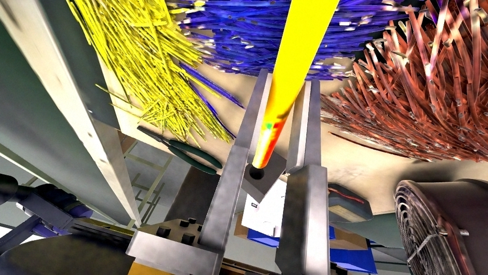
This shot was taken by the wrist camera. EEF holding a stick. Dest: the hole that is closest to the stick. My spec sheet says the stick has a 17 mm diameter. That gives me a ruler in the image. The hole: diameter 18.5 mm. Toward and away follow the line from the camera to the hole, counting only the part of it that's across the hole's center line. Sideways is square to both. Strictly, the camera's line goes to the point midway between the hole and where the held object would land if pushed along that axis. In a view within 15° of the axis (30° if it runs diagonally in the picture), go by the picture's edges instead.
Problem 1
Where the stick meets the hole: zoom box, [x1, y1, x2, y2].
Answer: [190, 110, 300, 220]
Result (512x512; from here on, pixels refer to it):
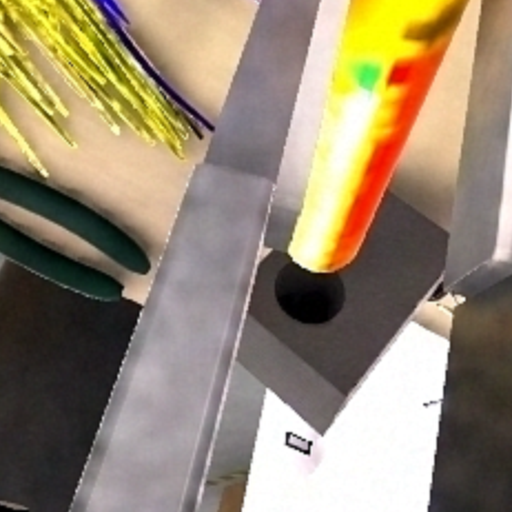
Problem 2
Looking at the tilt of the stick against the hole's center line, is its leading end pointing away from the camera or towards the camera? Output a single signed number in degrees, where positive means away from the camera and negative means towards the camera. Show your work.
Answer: If it were straight, the stick would be seen about 32° from end-on
It's seen about 31° from end-on
Its rear end leans 32 - 31 = 1° towards the camera, so its leading end points away from the camera
Answer: 1
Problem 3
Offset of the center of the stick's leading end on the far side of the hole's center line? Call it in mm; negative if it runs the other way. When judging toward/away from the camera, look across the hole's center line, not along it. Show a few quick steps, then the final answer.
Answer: Leading end at x=318, y=241, hole at x=309, y=290
Gap along the axis ≈ 33.0 mm
Pushed straight in, it lands at x=296, y=306
Its miss has a component of 20.1 px towards the camera
Scale that way ≈ 3.52 px/mm
Offset = 20.1 / 3.52 = 5.7 mm
Answer: -5.7
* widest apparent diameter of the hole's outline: 73 px
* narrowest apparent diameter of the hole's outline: 64 px
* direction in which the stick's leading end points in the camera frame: [-0.10, 0.61, 0.78]
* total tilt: 1 degree
